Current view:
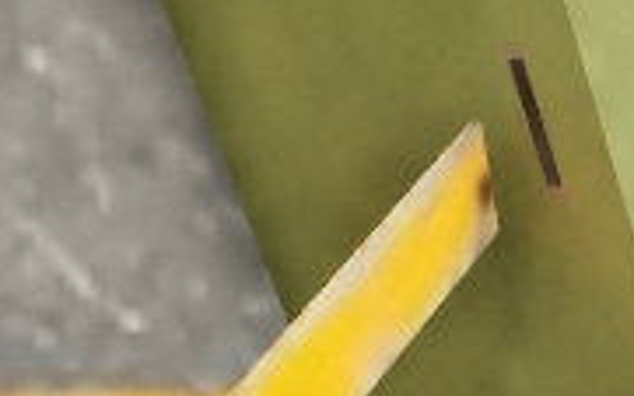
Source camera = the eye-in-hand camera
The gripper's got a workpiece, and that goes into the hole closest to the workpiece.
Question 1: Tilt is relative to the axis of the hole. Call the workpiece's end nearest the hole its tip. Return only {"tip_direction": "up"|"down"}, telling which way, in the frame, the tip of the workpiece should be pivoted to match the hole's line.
{"tip_direction": "down"}
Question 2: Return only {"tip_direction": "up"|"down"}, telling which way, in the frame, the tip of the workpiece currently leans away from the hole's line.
{"tip_direction": "up"}
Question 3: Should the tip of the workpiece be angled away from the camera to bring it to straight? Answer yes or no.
no
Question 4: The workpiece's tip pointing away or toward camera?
away
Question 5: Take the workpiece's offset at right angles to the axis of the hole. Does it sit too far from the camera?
Yes.
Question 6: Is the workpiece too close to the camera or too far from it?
Too far
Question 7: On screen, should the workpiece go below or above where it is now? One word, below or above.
above
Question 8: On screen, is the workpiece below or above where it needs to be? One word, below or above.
below
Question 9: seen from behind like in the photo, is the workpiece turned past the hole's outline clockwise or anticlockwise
clockwise
